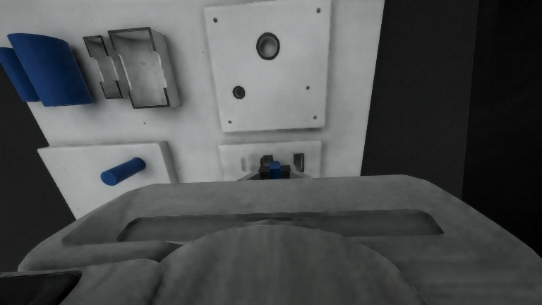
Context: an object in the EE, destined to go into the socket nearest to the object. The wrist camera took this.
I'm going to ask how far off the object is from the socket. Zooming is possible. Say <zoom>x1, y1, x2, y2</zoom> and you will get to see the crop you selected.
<zoom>230, 100, 330, 200</zoom>
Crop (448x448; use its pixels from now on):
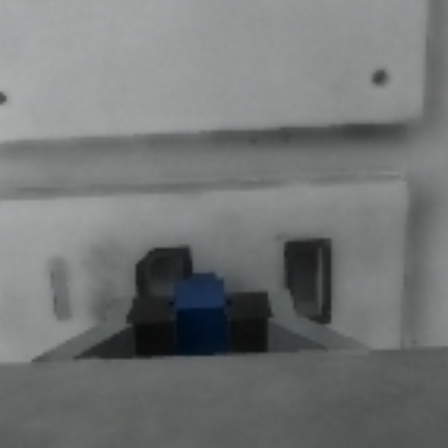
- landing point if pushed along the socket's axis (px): x=202, y=297
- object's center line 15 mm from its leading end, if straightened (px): x=201, y=330
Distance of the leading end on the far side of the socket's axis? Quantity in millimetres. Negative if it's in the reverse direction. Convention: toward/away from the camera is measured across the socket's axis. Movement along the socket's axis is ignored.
+1.3
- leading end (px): x=202, y=303
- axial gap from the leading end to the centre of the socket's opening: 3.5 mm
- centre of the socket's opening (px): x=165, y=289
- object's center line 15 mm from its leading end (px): x=202, y=328
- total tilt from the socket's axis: 1.8 degrees
